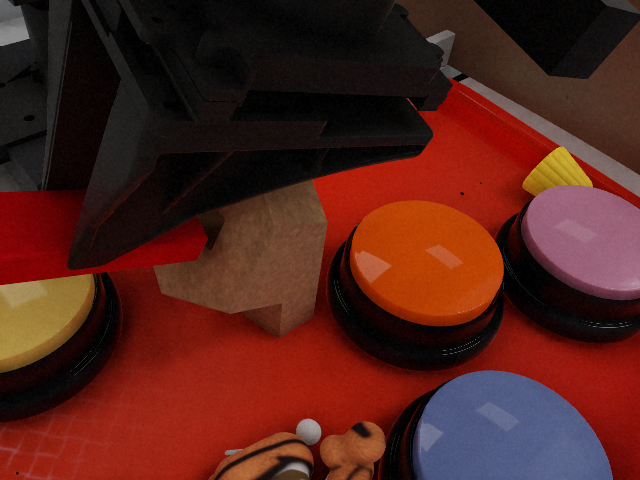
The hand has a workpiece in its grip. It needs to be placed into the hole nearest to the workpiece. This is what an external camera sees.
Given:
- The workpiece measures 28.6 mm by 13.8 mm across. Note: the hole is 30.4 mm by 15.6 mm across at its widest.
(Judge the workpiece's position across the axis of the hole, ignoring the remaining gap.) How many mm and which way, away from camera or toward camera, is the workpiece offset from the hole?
2.3 mm toward the camera.
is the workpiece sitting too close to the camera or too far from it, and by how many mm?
too close to the camera, 2.3 mm
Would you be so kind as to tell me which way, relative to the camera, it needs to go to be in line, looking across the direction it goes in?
Away from the camera
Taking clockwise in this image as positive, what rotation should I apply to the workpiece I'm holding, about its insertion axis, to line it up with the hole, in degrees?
-11°
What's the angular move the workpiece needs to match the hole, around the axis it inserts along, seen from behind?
11 degrees counterclockwise
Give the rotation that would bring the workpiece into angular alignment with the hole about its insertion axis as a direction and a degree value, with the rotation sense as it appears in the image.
anticlockwise 11 deg
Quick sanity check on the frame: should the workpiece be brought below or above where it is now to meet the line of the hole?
Above
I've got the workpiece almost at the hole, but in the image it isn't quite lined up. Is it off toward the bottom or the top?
bottom
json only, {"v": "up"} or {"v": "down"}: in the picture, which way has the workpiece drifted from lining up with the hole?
{"v": "down"}
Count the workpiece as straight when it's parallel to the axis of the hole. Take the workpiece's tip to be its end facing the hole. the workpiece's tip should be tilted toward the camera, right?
no
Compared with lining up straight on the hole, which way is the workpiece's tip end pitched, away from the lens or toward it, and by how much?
Toward the lens, 11°
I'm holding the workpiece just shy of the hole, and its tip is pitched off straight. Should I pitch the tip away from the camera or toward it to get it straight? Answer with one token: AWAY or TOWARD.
AWAY
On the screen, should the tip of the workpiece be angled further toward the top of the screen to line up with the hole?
No
